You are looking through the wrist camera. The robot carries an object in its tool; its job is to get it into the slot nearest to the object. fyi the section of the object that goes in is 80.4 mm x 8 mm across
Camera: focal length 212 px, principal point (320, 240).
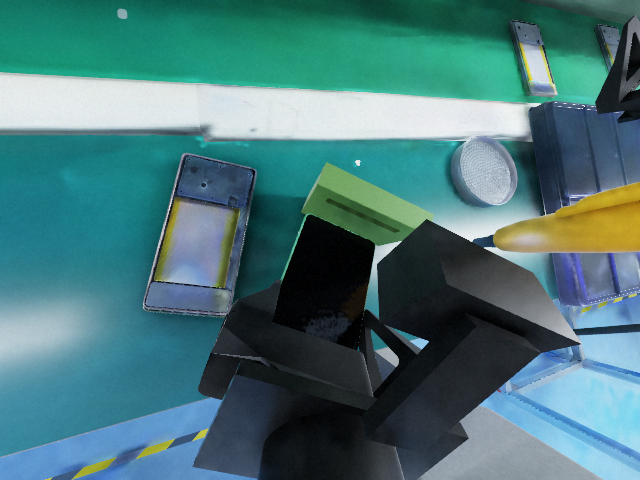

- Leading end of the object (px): (341, 228)
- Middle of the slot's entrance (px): (363, 216)
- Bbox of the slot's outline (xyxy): [325, 197, 401, 232]
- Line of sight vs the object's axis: 58 deg
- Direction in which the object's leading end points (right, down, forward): [0.27, -0.85, 0.46]
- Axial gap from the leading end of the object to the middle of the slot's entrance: 19.2 mm
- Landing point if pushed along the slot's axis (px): (347, 212)
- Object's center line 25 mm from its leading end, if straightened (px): (333, 251)

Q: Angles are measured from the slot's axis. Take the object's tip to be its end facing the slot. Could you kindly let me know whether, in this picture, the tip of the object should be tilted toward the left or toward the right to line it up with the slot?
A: The tip should be tilted toward the right.

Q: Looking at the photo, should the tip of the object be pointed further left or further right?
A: It should be pointed further right.

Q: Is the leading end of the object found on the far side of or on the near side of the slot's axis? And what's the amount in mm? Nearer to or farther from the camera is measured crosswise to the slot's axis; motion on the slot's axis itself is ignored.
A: Can't tell exactly from this view: somewhere between 1.0 mm to the far side and 13.0 mm to the far side. A closer look or another angle would help.

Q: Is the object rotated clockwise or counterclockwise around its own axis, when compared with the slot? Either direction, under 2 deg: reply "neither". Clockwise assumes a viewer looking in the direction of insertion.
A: neither

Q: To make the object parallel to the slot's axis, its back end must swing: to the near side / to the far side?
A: Far side
